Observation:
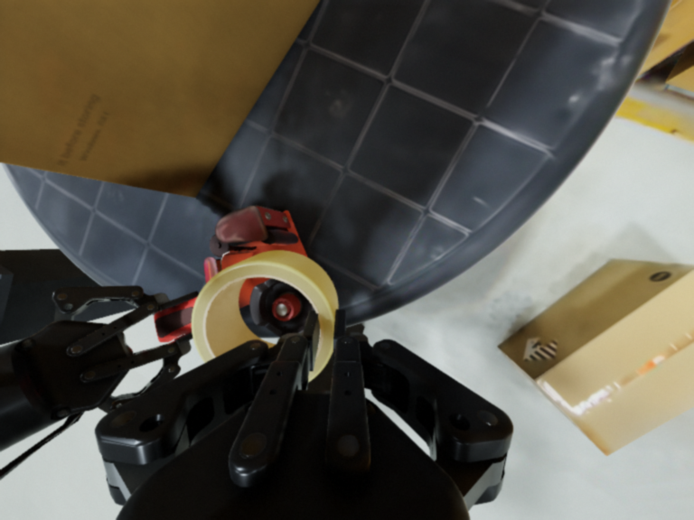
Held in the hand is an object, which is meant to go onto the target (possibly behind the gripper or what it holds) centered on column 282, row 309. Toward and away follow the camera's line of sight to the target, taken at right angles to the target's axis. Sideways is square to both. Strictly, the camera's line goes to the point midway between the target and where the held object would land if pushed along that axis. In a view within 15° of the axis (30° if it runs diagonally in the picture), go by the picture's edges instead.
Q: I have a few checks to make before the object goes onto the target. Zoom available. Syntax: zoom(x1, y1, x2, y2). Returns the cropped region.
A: zoom(200, 230, 350, 380)
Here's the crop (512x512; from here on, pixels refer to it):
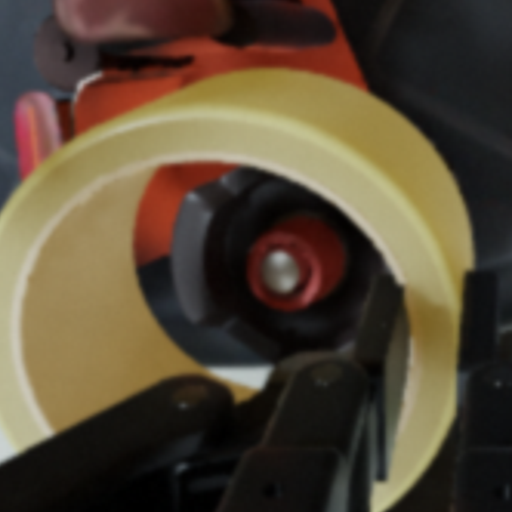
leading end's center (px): (282, 256)
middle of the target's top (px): (283, 271)
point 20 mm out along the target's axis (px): (246, 295)
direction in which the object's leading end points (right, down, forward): [-0.01, -0.19, 0.98]
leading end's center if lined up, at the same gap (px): (265, 283)
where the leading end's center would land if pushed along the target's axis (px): (300, 245)
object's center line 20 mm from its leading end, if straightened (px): (243, 279)
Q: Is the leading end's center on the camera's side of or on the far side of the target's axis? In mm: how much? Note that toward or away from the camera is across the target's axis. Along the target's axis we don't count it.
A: camera's side, 8 mm
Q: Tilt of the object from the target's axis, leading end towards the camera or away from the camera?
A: away
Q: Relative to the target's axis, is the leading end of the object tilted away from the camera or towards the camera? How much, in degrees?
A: away, 6.4°
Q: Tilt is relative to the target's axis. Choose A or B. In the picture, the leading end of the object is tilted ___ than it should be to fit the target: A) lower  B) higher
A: B
